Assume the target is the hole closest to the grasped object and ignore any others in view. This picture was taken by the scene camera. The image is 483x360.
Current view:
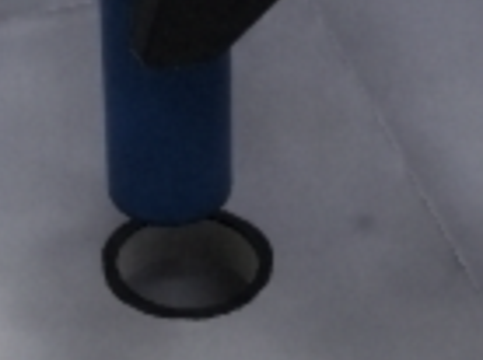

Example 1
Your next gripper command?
Swing the grasped object's rear end 3° further from the camera, pivoting on its lower end. Shift the grasped object 2.4 mm to the right and 3.0 mm nearer to the camera. Then guide it straight in.
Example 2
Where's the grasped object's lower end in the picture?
(169, 185)
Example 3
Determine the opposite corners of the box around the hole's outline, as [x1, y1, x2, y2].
[116, 213, 258, 308]
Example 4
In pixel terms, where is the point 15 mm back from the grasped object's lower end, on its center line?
(167, 100)
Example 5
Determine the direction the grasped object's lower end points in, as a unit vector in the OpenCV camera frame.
[0.12, 0.68, 0.72]
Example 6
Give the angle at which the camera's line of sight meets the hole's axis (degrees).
47°
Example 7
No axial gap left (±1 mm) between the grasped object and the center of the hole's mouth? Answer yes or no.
no
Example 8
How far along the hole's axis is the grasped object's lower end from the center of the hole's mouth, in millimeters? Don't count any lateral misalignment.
10.2 mm
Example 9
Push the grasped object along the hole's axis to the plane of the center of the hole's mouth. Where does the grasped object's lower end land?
(168, 244)
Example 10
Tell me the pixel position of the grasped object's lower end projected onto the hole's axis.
(188, 201)
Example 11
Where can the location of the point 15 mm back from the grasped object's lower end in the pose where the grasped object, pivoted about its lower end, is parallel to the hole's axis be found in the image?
(171, 96)
